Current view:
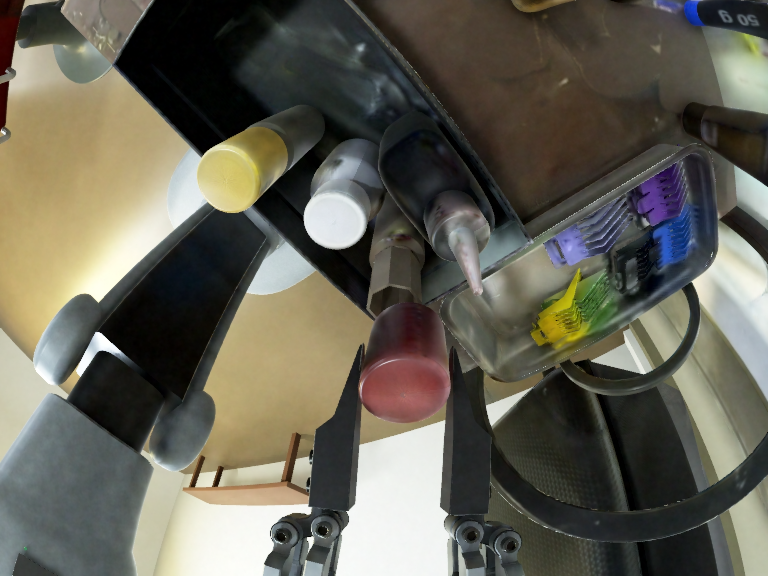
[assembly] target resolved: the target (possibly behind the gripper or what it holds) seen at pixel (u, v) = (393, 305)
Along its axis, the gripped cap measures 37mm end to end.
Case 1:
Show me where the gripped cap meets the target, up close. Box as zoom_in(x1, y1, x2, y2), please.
zoom_in(250, 240, 500, 490)
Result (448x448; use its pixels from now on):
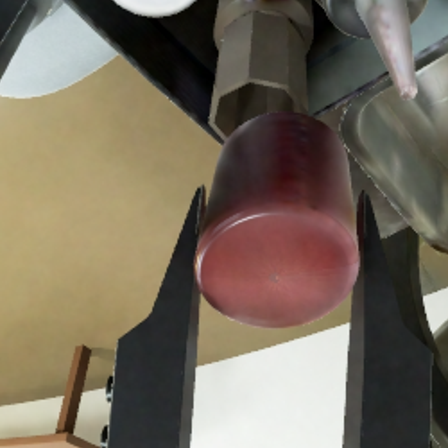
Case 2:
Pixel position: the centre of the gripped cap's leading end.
(282, 170)
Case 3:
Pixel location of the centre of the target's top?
(257, 117)
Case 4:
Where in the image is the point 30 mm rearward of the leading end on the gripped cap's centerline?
(281, 252)
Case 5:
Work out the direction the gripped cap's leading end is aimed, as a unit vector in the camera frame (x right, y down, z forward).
[0.06, -0.41, 0.91]
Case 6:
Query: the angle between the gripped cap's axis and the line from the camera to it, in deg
32 deg
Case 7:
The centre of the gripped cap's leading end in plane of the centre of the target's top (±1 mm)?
No
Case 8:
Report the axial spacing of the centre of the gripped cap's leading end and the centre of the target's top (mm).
21.1 mm
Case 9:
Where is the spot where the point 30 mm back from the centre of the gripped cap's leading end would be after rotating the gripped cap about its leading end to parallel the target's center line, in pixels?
(280, 276)
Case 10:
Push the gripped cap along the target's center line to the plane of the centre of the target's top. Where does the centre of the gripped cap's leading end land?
(282, 112)
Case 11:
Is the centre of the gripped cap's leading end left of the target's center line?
No
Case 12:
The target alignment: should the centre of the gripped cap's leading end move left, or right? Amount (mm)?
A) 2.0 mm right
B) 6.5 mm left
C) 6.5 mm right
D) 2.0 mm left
B
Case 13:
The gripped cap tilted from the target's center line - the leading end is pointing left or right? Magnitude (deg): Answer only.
0 deg
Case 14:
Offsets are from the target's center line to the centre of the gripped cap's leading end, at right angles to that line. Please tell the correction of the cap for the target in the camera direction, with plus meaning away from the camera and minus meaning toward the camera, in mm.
+2.0 mm
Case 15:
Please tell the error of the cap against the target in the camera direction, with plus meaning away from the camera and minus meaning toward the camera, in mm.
-2.0 mm
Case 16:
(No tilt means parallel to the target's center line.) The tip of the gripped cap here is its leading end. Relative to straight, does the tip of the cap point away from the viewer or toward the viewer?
away
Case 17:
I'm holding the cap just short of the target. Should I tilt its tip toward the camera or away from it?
Toward the camera.
